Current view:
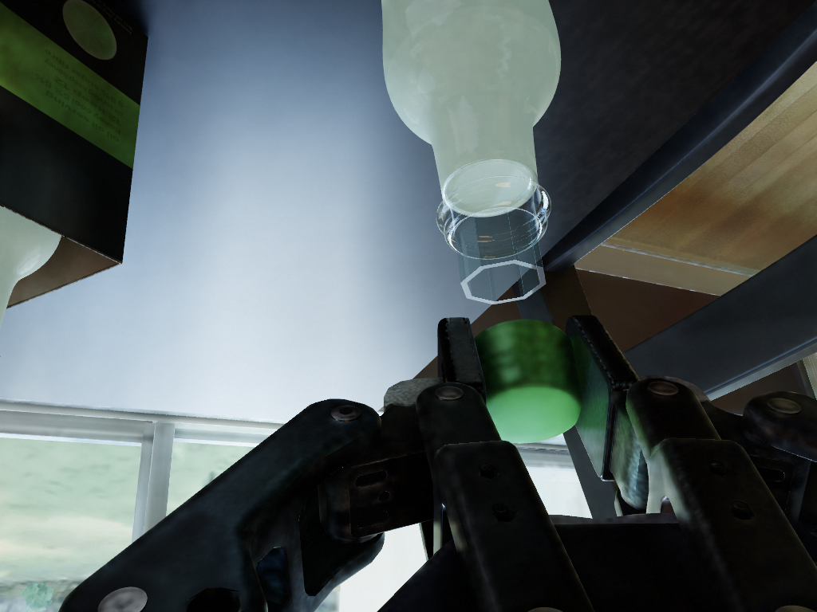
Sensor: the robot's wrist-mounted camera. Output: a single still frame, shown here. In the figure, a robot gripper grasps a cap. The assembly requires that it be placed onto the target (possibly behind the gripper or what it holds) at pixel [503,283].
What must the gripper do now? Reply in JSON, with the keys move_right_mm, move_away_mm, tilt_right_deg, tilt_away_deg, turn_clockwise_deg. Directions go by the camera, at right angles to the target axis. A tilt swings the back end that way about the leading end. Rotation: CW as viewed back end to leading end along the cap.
{"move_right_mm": -0.9, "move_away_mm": -9.8, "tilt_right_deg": 0, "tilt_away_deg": 14, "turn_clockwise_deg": 0}
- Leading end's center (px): [518, 352]
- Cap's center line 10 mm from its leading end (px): [523, 387]
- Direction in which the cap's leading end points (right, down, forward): [-0.02, -0.74, 0.67]
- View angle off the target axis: 61 degrees
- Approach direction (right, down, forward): [-0.07, -0.88, 0.47]
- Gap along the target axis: 13.6 mm
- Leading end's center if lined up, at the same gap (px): [511, 335]
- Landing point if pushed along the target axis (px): [510, 302]
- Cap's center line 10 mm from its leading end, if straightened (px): [524, 392]
